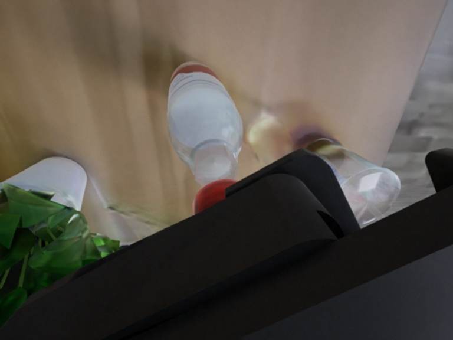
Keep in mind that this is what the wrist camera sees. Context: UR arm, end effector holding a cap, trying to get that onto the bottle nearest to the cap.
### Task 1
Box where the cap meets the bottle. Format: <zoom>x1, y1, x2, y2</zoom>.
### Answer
<zoom>190, 150, 310, 270</zoom>
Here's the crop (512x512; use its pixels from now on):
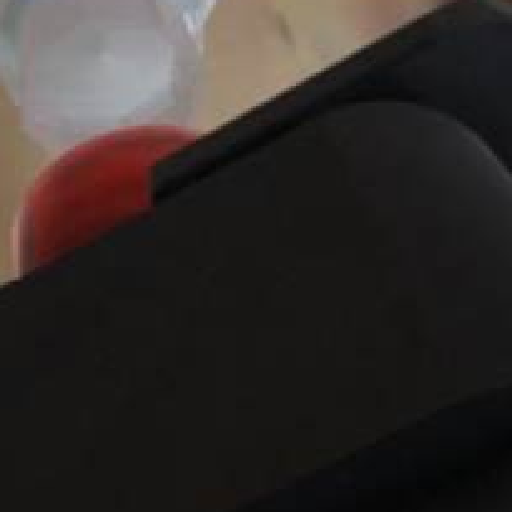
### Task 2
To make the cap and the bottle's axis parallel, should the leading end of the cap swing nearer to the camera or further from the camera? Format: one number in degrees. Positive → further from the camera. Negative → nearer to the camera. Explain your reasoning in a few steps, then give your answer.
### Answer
If it were straight, the cap would be seen about 41° from end-on
It's seen about 41° from end-on
Its rear end leans 41 - 41 = 0°
Answer: 0
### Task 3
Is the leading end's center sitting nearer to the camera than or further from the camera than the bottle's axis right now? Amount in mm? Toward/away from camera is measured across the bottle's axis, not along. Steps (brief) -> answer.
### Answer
Leading end at (147,234), bottle at (113,100)
Gap along the axis ≈ 27.3 mm
Pushed straight on, it lands at (115,112)
Its miss has a component of 12.3 px further from the camera
Scale that way ≈ 5.85 px/mm
Offset = 12.3 / 5.85 = 2.1 mm
Answer: 2.1 mm further
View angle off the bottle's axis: 34 degrees
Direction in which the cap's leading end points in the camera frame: [-0.16, -0.53, 0.84]
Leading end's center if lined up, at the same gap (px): (145,221)
